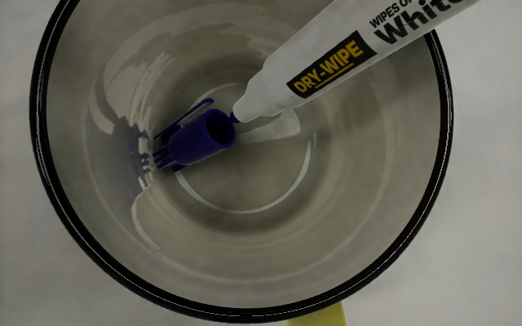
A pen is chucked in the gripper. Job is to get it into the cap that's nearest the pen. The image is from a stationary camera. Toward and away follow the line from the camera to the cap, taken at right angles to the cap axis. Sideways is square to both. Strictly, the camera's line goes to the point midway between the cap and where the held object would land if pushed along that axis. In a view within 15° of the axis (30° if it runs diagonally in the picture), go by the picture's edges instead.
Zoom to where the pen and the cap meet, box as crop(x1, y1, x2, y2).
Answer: crop(150, 40, 310, 200)
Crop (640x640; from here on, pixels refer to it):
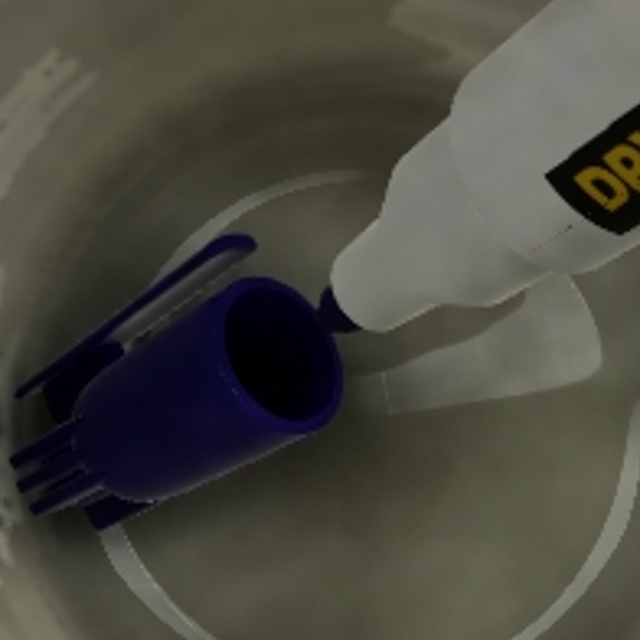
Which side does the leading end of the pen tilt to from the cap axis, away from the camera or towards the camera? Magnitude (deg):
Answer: Away, 10°
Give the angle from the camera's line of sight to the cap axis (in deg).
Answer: 46°
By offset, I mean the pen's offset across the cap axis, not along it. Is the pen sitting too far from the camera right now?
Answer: No
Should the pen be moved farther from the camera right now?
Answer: Yes
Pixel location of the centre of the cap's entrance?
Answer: (282, 353)
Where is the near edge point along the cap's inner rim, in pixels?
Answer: (237, 379)
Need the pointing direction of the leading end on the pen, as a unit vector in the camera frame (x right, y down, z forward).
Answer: [-0.59, 0.25, 0.77]
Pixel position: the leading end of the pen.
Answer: (322, 322)
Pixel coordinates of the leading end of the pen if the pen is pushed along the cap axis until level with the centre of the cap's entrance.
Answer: (244, 367)
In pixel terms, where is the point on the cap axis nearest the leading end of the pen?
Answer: (359, 310)
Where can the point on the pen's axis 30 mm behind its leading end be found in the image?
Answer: (557, 155)
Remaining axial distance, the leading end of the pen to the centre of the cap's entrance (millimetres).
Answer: 10.7 mm
